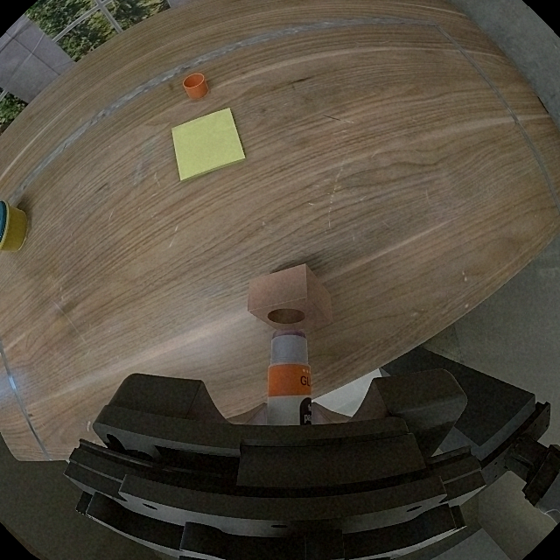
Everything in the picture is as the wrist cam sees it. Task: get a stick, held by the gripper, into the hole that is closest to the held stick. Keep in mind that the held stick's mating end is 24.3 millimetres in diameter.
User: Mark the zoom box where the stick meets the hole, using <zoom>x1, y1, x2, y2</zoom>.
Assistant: <zoom>200, 270, 380, 450</zoom>
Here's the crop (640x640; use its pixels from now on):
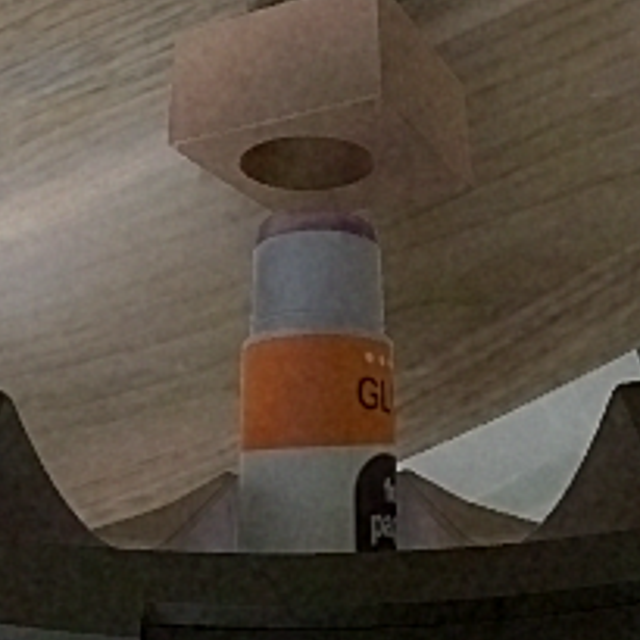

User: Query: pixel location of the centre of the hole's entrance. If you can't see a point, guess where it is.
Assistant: (307, 165)

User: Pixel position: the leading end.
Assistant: (316, 225)

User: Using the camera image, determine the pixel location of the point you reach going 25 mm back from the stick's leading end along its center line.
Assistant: (316, 350)

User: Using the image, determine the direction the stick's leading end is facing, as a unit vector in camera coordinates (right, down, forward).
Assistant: [0.01, -0.83, 0.57]

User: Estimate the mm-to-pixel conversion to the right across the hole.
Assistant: 5.0

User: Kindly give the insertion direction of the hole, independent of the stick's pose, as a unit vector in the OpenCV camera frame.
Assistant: [0.01, -0.85, 0.53]

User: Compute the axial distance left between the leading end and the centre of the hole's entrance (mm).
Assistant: 13.0

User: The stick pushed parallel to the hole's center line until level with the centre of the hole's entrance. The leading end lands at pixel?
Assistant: (315, 165)

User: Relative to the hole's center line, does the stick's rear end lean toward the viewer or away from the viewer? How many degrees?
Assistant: 3 deg toward
